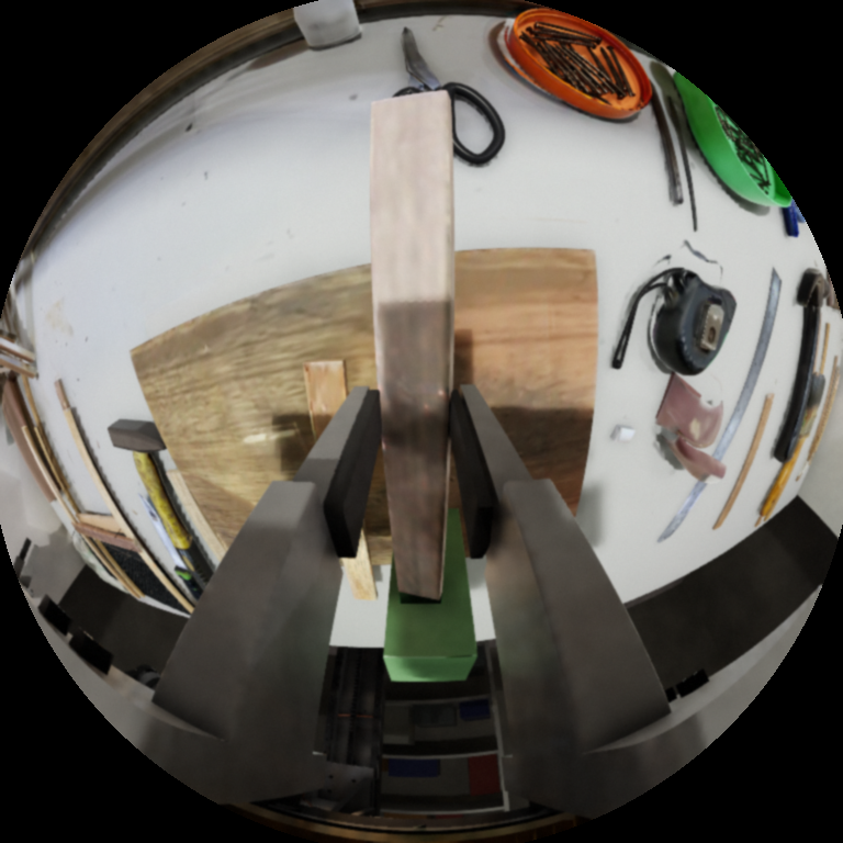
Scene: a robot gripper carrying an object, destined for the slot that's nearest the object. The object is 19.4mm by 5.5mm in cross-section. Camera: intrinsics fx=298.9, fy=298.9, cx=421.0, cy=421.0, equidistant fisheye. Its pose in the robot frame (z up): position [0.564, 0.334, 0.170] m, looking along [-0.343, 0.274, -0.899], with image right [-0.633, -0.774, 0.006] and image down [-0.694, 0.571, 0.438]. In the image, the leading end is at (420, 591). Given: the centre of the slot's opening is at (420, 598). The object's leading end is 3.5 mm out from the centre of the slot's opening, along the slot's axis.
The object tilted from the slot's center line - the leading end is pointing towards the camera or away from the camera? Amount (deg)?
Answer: 0°

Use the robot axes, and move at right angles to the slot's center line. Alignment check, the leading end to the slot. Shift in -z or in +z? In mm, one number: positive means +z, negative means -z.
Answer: 2

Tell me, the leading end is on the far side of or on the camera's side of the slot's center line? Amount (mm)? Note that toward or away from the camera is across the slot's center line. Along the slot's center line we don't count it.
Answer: Far side, 2 mm

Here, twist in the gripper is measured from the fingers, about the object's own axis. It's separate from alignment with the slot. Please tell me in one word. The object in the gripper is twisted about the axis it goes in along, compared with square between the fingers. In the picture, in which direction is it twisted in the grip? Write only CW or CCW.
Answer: CW

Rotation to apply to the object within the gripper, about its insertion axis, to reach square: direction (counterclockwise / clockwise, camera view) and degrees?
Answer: counterclockwise, 16°

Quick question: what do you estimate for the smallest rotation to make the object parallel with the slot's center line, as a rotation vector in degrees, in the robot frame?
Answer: [0, 0, -1]

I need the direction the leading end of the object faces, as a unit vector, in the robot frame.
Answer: [-0.78, 0.62, -0.01]

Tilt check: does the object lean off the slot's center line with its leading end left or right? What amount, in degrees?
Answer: Right, 1°

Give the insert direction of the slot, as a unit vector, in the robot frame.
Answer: [-0.77, 0.63, 0.00]

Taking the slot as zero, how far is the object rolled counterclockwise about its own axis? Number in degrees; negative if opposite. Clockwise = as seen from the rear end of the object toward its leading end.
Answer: -15

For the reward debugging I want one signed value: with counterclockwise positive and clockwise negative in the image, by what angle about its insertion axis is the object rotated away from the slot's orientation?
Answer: -15°

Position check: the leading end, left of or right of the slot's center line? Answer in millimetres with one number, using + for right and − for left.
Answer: 0

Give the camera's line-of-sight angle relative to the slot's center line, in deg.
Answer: 30°

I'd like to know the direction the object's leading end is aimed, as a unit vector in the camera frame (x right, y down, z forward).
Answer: [0.01, 0.90, 0.45]

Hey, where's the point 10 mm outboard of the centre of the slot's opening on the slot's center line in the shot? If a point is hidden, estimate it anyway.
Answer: (420, 587)

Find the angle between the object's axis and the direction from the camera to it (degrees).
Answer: 31°

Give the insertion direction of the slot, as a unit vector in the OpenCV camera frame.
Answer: [0.00, 0.90, 0.44]

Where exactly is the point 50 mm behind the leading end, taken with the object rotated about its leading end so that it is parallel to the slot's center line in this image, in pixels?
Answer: (419, 516)

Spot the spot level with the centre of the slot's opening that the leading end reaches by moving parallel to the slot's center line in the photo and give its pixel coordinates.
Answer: (420, 595)
